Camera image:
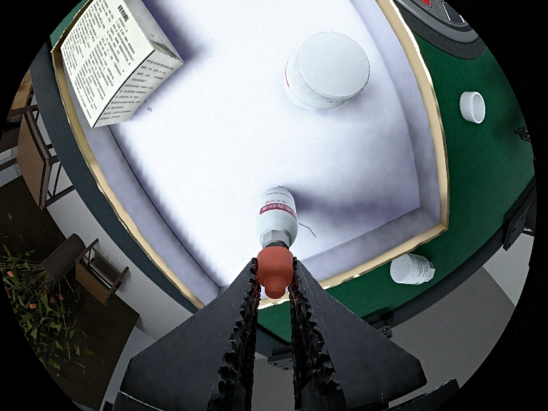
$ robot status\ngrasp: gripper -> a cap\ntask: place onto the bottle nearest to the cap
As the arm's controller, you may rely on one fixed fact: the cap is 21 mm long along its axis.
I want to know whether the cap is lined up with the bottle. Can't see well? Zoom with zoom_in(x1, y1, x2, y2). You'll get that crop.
zoom_in(220, 200, 320, 300)
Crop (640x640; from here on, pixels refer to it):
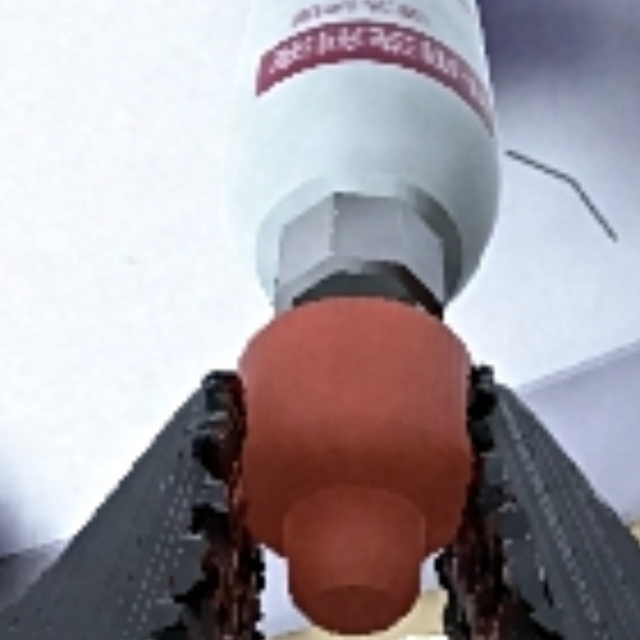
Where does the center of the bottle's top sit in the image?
[357, 328]
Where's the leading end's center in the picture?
[355, 382]
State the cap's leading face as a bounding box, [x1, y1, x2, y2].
[233, 295, 477, 458]
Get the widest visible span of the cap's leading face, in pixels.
244 px
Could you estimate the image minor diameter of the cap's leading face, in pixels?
163 px
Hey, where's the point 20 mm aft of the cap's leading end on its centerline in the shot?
[354, 598]
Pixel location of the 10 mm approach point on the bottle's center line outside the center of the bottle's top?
[356, 413]
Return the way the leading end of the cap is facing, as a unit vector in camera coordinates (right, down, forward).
[0.01, -0.52, 0.85]
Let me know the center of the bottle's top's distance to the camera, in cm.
10.0 cm
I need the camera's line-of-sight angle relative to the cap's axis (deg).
48 deg
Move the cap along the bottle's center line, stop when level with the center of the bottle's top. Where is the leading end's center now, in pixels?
[355, 347]
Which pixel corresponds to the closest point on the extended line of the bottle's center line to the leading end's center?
[357, 363]
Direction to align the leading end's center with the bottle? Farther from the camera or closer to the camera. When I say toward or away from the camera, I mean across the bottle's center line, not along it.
closer
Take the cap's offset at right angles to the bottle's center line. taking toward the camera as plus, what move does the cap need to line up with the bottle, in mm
+2.0 mm
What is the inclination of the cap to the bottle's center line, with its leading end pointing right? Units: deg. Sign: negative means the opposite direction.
0
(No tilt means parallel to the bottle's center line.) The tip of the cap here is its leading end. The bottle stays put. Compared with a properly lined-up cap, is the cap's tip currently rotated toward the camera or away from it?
The tip is rotated 6° toward the camera.
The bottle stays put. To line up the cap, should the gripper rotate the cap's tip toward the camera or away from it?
Rotate the tip 6° away from the camera.
